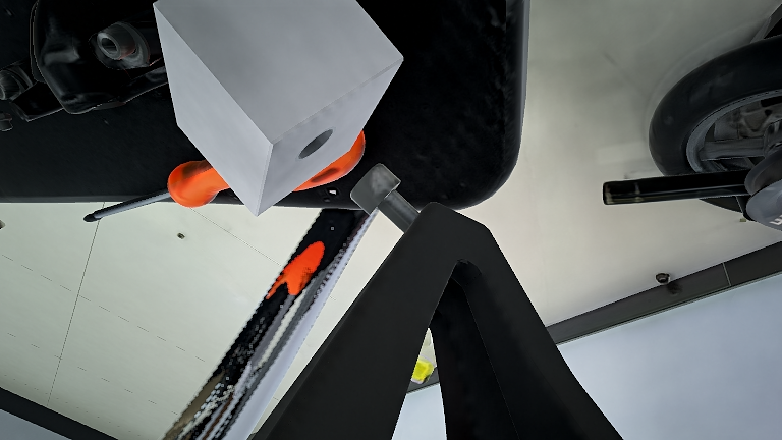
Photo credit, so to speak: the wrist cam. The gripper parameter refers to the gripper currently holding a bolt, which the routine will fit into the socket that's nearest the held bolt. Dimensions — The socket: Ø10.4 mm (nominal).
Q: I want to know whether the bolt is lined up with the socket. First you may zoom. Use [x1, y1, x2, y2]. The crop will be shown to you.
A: [200, 30, 430, 260]
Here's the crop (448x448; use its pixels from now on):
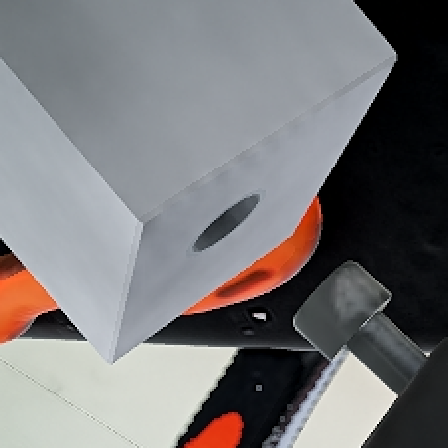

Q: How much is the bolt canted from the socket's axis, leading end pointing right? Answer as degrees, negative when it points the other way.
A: -7

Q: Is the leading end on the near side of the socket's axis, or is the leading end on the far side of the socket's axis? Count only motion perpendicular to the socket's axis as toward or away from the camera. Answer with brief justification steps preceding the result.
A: Leading end at (321, 290), socket at (226, 223)
Gap along the axis ≈ 14.5 mm
Pushed straight in, it lands at (233, 187)
Its miss has a component of 22.3 px to the near side
Scale that way ≈ 2.11 px/mm
Offset = 22.3 / 2.11 = 10.6 mm
Answer: near side
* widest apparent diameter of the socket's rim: 85 px
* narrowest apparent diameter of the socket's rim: 20 px
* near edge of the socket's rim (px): (219, 216)
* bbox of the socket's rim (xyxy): [192, 194, 259, 251]
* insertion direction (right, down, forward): [-0.65, -0.76, 0.00]
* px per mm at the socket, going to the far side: 1.9
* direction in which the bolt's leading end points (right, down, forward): [-0.73, -0.68, 0.01]
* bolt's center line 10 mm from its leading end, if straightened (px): (380, 361)
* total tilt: 7°
